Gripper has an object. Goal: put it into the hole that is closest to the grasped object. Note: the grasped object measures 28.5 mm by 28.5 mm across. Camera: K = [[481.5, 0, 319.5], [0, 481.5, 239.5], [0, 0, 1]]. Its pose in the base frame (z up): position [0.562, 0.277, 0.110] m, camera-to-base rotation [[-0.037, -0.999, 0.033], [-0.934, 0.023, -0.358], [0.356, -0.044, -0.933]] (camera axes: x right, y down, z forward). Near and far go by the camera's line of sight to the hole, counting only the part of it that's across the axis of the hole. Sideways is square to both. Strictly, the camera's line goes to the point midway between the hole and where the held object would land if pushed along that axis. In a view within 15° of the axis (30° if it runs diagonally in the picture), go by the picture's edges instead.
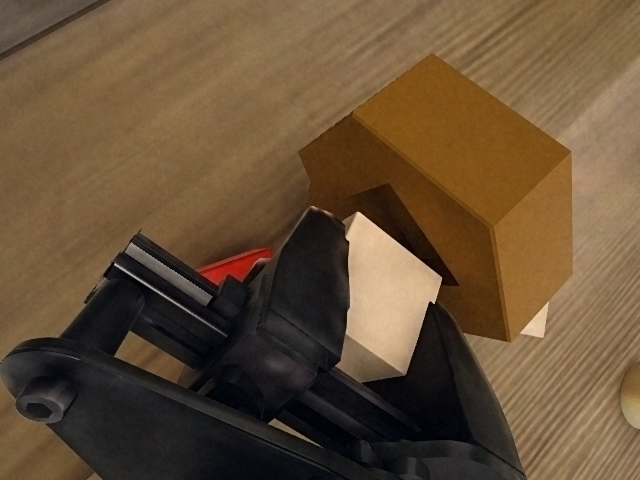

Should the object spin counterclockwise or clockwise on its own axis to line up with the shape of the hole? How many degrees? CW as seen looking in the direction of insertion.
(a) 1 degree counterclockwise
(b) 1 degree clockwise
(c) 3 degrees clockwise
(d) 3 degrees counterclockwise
c

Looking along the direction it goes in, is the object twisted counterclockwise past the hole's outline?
Yes.

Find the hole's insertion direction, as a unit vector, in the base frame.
[0.59, -0.81, 0.00]

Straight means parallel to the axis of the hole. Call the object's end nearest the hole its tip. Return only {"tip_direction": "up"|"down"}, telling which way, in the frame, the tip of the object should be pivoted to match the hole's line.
{"tip_direction": "down"}

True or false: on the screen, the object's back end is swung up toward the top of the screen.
False

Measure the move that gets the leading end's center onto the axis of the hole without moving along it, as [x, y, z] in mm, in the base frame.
[-0.1, 0.0, 0.1]

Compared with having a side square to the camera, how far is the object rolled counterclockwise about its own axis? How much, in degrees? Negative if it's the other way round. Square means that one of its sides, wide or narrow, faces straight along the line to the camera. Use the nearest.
-25

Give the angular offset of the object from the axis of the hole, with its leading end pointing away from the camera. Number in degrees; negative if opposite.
+15

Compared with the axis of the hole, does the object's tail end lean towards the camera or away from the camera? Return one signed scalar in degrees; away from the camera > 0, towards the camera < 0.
-15

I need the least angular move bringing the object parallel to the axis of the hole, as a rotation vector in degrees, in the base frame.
[-16, -12, -16]

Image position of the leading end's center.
(367, 261)

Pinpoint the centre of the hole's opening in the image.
(393, 239)

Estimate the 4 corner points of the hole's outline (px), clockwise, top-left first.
(337, 200), (388, 182), (460, 286), (396, 282)

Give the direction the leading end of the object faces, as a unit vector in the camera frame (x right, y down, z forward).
[0.38, -0.75, 0.54]

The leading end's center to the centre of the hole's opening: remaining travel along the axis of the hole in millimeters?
9.8 mm

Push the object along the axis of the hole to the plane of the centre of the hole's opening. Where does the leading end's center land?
(392, 239)
